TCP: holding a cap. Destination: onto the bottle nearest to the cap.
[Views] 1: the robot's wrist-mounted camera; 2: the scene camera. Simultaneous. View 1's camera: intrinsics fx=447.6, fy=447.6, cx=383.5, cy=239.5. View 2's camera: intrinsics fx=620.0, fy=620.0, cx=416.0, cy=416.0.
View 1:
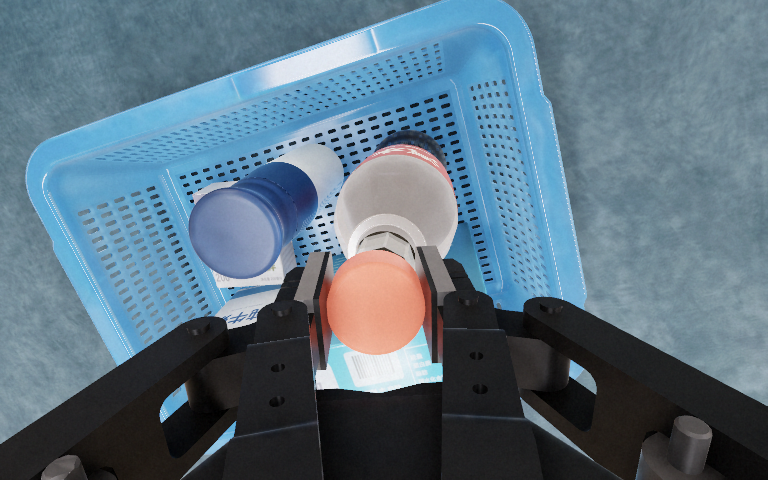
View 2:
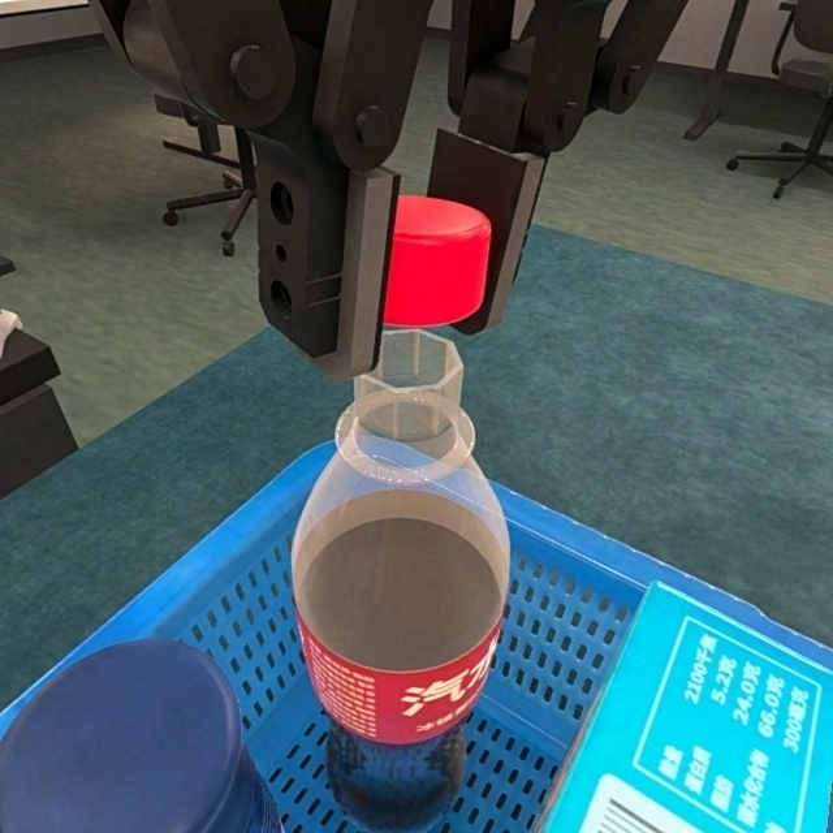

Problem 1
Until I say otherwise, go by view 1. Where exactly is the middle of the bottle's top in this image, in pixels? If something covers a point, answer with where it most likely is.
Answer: (381, 274)
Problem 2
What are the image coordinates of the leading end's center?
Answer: (376, 291)
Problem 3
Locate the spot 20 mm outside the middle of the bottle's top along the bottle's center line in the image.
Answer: (374, 300)
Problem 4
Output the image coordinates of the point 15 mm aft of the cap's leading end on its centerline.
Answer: (375, 309)
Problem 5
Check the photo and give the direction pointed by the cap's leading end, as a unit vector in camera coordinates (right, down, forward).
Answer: [-0.01, -0.24, 0.97]
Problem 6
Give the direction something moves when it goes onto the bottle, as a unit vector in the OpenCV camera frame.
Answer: [0.10, -0.33, 0.94]
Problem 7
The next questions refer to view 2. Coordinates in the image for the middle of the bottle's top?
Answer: (407, 358)
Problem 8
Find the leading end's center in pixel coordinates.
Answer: (408, 298)
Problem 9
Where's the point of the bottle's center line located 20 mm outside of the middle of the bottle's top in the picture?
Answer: (409, 273)
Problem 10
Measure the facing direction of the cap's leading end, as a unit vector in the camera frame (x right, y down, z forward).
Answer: [-0.05, 0.84, 0.54]
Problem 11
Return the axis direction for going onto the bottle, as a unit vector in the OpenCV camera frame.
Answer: [-0.03, 0.76, 0.65]
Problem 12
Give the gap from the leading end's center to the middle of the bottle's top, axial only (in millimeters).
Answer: 14.4 mm
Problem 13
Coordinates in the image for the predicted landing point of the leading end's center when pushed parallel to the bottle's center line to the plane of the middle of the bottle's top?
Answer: (406, 358)
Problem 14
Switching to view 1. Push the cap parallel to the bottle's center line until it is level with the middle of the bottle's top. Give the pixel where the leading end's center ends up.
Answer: (380, 274)
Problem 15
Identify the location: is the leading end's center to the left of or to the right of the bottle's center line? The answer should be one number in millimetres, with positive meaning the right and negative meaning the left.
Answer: -0.2
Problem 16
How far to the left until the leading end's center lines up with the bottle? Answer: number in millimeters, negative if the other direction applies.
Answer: -0.2
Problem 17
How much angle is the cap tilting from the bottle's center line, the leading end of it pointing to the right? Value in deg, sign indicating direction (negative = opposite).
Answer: -5
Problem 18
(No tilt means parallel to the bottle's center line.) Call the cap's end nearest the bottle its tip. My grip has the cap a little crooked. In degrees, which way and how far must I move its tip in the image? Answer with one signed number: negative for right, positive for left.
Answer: -5°
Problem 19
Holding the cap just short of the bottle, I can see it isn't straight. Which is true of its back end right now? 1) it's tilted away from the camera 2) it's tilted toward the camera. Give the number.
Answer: 2
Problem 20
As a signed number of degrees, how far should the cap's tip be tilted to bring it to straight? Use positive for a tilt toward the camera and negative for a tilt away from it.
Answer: +7°
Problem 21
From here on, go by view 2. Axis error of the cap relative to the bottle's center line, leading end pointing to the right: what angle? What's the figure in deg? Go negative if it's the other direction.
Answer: -1
